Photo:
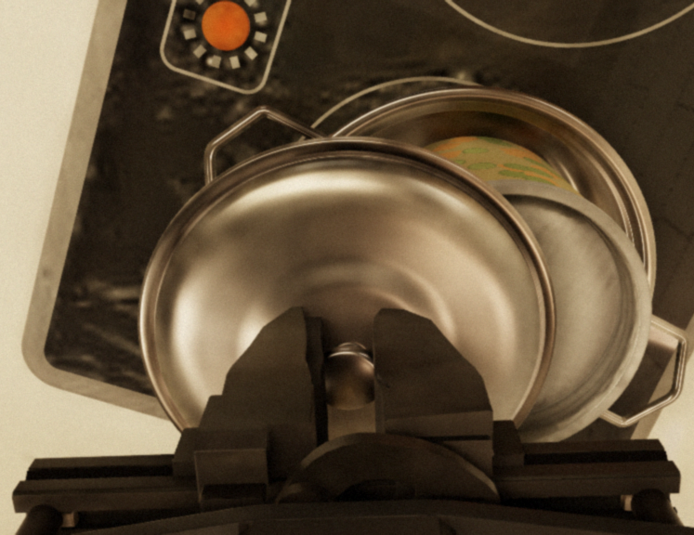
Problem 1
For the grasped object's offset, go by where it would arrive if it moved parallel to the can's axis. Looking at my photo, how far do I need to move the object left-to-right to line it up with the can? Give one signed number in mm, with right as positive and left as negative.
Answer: +33.7 mm

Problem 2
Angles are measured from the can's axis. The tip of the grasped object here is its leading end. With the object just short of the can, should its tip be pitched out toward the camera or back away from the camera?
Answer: Back away from the camera

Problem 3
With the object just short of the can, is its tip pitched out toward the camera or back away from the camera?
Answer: Out toward the camera

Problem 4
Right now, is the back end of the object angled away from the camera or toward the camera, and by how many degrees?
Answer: Away from the camera, 4 degrees
